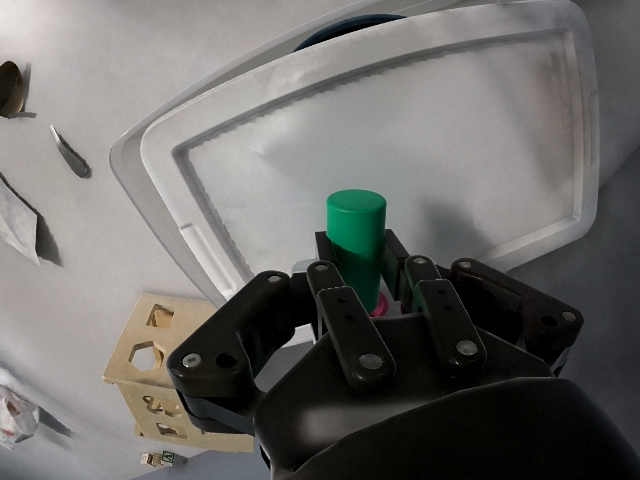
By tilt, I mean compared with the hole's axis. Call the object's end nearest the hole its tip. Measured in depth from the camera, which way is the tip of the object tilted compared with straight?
Toward the camera

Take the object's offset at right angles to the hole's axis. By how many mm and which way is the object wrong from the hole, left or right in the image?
2.2 mm left

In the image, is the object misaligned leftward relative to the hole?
Yes

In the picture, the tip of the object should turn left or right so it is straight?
right

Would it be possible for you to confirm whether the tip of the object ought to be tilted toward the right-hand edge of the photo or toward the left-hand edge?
It ought to be tilted toward the right-hand edge.

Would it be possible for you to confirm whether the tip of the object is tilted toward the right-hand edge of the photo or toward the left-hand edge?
It is tilted toward the left-hand edge.
